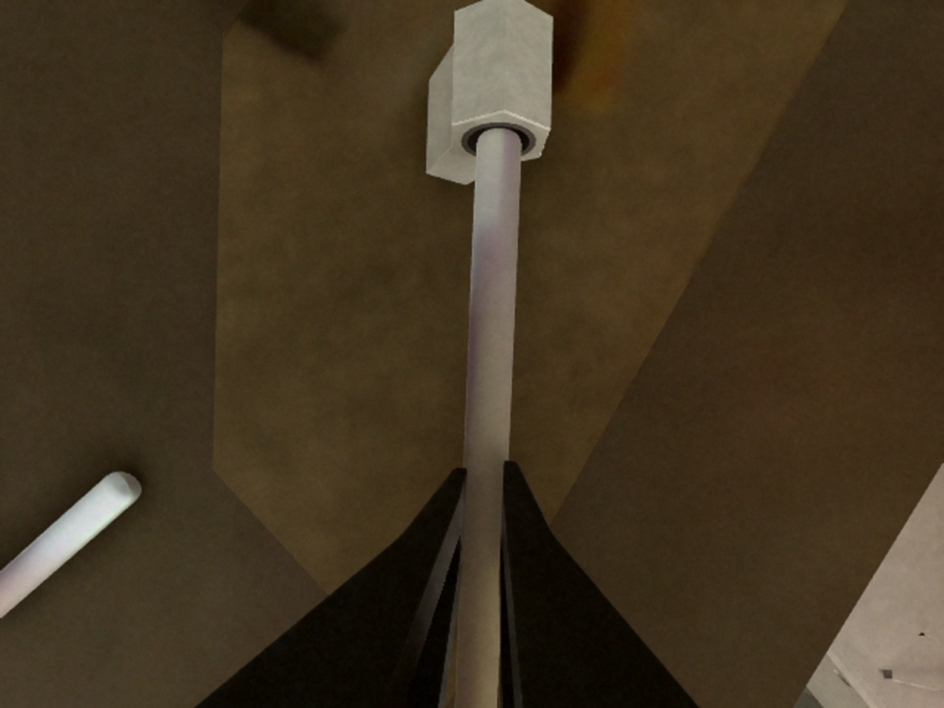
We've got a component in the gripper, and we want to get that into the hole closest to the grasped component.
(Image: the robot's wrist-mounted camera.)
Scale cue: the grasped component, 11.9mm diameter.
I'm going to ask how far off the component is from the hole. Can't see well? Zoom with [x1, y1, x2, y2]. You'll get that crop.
[360, 70, 590, 300]
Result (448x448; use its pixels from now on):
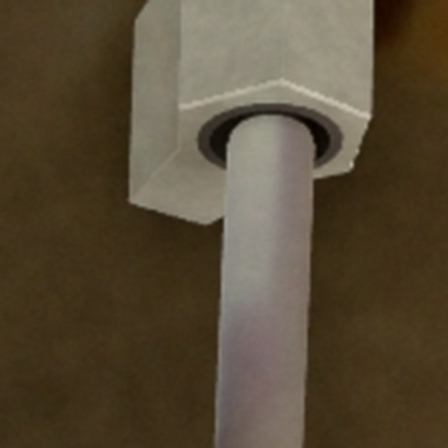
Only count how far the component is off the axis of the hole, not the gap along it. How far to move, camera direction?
3.2 mm away from the camera.
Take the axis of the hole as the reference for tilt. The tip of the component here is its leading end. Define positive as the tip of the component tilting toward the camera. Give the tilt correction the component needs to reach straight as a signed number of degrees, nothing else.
5
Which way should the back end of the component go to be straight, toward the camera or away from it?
Away from the camera, by 5°.
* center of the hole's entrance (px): (269, 143)
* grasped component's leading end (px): (271, 134)
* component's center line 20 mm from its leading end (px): (265, 272)
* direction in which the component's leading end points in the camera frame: [0.05, -0.99, 0.14]
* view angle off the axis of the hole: 62°
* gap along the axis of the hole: 0.4 mm
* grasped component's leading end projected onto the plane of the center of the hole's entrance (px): (271, 131)
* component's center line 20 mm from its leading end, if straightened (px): (268, 277)
